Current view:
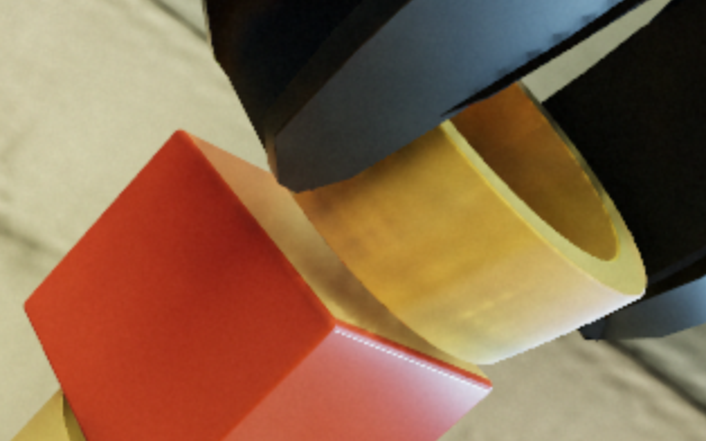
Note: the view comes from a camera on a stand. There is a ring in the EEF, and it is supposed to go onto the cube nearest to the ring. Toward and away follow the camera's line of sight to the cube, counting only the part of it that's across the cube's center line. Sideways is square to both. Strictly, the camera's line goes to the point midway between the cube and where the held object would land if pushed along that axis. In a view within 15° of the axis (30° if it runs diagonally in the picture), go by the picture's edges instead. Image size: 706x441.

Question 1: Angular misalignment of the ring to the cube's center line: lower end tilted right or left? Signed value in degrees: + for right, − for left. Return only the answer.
-13
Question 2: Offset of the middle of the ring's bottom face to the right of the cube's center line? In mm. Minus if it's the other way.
-2.1
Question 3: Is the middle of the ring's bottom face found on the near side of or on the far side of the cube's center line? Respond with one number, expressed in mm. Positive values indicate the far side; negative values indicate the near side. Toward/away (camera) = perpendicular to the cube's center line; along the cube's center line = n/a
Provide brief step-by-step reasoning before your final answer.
Lower end at (368, 180), cube at (330, 249)
Gap along the axis ≈ 8.3 mm
Pushed straight on, it lands at (315, 233)
Its miss has a component of 2.1 px to the far side
Scale that way ≈ 2.04 px/mm
Offset = 2.1 / 2.04 = 1.0 mm
=> +1.0
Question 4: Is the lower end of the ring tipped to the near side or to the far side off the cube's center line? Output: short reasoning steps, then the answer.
If it were straight, the ring would be seen about 81° from end-on
It's seen about 71° from end-on
Its back end leans 81 - 71 = 10° to the near side, so its lower end points to the far side
=> Far side
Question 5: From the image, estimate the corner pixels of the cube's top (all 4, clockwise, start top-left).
(176, 122), (326, 198), (500, 389), (335, 322)
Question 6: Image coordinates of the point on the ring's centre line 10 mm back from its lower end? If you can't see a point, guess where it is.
(450, 131)
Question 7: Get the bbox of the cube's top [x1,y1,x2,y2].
[176, 122, 500, 389]
